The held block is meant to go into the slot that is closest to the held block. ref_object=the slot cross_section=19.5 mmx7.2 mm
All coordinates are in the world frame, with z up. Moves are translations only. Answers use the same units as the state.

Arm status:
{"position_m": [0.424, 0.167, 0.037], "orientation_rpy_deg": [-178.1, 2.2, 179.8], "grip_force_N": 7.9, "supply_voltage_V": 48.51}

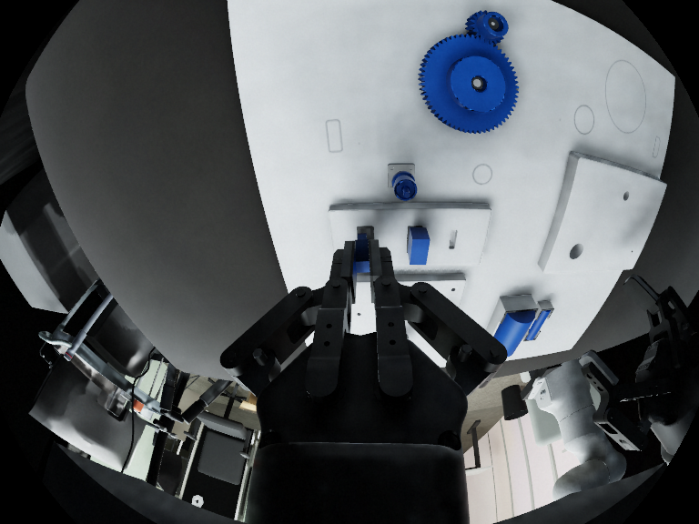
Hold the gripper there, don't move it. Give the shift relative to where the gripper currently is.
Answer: [0.000, 0.000, 0.000]
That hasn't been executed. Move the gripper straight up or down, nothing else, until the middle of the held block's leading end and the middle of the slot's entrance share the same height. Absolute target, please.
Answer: [0.424, 0.167, 0.035]
